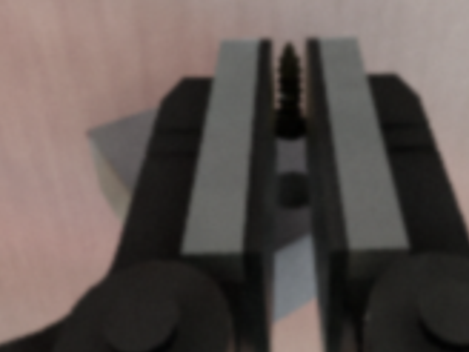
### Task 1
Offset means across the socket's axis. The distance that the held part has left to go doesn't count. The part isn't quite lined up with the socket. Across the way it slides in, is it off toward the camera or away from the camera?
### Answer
toward
